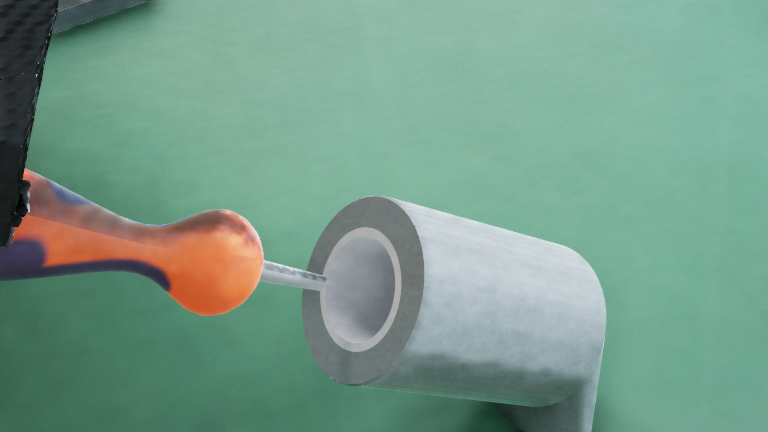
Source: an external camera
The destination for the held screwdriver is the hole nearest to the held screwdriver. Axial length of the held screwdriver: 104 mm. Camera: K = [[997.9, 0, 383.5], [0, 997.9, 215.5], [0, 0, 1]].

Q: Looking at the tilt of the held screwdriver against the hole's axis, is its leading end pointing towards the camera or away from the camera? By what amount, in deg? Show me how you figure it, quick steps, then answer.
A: If it were straight, the held screwdriver would be seen about 53° from end-on
It's seen about 54° from end-on
Its tail end leans 54 - 53 = 1° away from the camera, so its leading end points towards the camera
Answer: Towards, 1°
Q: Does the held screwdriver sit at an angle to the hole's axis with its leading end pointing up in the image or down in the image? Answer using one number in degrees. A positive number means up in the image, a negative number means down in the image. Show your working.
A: Leading end at (324, 283)
50 mm back along its center line: (79, 239)
If it were straight, that would be at (81, 236)
The difference has a component of 2.8 px down in the image
At about 6.2 px/mm, that's 2.8 / 6.2 = 0.5 mm
Its tail end leans asin(0.5 / 50) = 1° that way, so its leading end points up in the image
Answer: 1
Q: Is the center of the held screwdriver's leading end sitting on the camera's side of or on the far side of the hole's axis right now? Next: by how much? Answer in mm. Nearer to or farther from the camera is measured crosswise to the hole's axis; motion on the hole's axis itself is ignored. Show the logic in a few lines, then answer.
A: Leading end at (324, 283), hole at (358, 288)
Gap along the axis ≈ 6.1 mm
Pushed straight in, it lands at (348, 288)
Its miss has a component of 9.9 px away from the camera
Scale that way ≈ 3.19 px/mm
Offset = 9.9 / 3.19 = 3.1 mm
Answer: Far side, 3.1 mm
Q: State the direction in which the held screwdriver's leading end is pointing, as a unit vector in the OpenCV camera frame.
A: [0.76, 0.19, 0.63]
